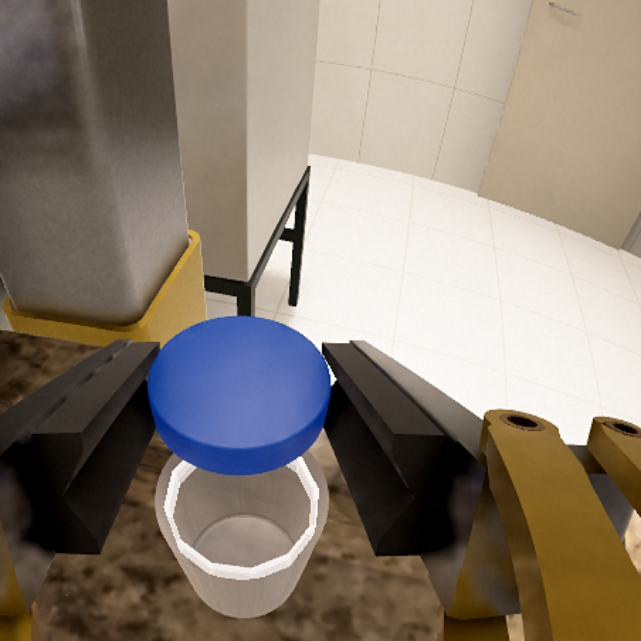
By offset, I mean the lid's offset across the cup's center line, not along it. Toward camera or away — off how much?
23.7 mm away from the camera.
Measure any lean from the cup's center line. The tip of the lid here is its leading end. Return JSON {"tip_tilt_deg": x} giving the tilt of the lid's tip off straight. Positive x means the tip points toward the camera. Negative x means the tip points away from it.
{"tip_tilt_deg": 3}
